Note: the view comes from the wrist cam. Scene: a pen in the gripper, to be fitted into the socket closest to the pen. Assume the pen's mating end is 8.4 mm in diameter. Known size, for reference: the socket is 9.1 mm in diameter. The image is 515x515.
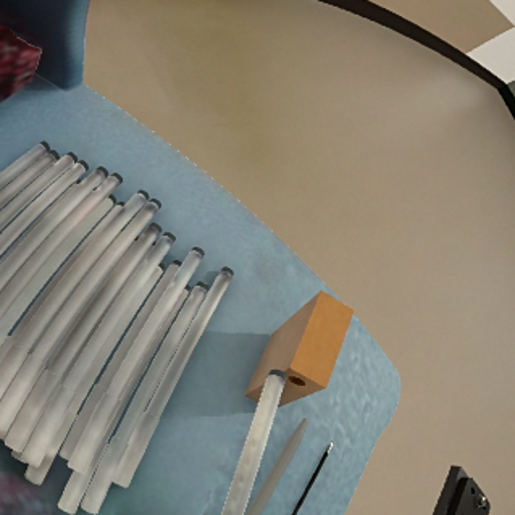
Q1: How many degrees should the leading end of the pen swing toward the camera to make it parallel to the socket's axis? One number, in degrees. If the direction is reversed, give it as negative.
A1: 13
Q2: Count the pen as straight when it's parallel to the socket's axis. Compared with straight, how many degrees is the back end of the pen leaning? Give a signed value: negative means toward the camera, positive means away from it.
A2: -13°
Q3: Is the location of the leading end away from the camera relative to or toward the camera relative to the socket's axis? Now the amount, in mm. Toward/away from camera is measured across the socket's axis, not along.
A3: Toward, 6 mm
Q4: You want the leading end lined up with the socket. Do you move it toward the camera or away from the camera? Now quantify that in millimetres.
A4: Away, 6 mm
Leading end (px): (277, 373)
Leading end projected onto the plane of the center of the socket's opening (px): (279, 368)
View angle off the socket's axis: 68 deg
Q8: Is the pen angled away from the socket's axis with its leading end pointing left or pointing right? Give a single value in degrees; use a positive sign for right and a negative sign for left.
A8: -5
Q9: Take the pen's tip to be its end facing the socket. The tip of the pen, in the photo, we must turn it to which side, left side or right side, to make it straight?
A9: right
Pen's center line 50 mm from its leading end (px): (246, 470)
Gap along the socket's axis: 3 mm
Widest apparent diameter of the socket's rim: 19 px
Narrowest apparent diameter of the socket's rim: 7 px
